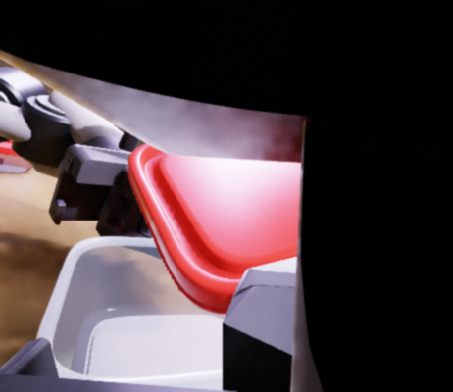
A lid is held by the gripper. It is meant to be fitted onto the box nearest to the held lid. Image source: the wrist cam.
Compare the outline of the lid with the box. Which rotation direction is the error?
Counterclockwise
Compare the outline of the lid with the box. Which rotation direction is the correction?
Clockwise
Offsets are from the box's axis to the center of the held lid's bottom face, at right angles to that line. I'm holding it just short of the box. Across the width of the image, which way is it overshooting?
To the right.
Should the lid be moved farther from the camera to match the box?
No
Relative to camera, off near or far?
Far
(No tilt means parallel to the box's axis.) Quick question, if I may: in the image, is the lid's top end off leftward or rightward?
It is off 12° leftward.
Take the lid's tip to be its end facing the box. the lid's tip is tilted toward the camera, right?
no
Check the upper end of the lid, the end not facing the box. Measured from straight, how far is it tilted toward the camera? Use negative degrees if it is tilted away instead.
22°
